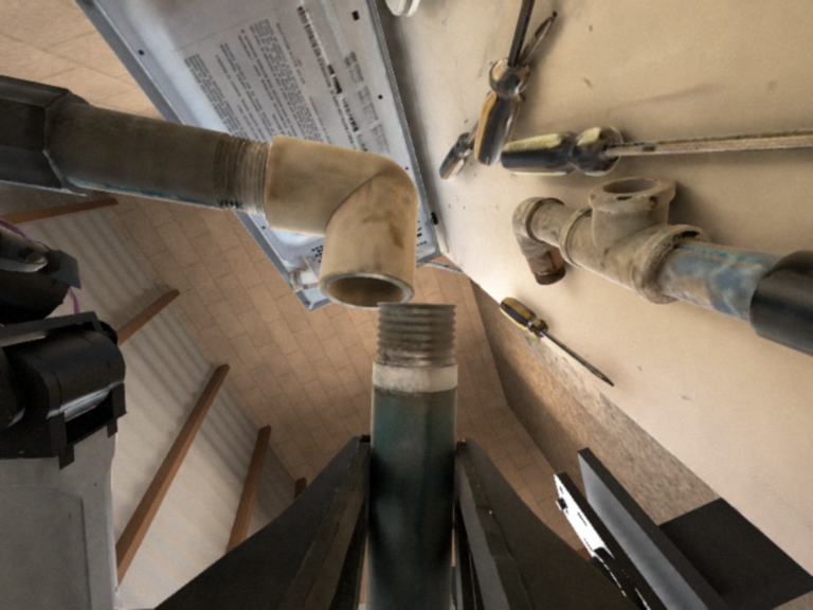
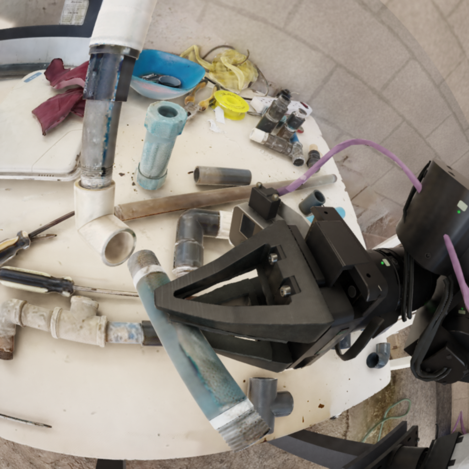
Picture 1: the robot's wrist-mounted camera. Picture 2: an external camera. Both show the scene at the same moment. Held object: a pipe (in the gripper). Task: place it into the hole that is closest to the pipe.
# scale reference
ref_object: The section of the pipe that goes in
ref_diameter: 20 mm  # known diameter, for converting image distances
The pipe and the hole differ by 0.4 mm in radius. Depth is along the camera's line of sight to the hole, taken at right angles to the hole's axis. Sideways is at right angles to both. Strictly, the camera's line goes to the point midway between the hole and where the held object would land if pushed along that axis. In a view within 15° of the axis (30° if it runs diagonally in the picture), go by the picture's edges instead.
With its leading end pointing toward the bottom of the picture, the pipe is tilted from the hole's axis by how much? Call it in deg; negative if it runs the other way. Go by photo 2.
-19

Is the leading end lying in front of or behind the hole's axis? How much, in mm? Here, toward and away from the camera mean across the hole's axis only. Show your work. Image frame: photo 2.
Photo 2: leading end at [141, 261], hole at [119, 248]
Photo 1: leading end at [417, 303], hole at [366, 293]
Let g be the gap along the axis, d the offset away from photo 2's camera, and s the offset downward in photo 2
s ≈ -2.9 mm
In photo 2 it looks 16.3 mm out along the axis: 0.75 g + 0.66 d + 0.01 s = 16.3
In photo 1 it looks 1.3 mm out along the axis: 0.92 g - 0.21 d + 0.32 s = 1.3
Solving: g = 6.4 mm, d = 17.5 mm
Answer: Behind, 17.5 mm

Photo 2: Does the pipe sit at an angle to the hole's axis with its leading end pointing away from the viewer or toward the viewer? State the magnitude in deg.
Away, 9°
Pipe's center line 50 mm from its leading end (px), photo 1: [410, 502]
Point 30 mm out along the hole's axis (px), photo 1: [356, 401]
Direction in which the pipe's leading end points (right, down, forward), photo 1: [0.03, -1.00, 0.01]
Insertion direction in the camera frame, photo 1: [0.05, -0.93, 0.36]
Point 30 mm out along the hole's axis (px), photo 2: [151, 275]
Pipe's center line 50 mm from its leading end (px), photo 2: [173, 324]
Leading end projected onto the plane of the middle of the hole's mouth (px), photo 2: [135, 256]
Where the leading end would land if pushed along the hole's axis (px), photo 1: [417, 280]
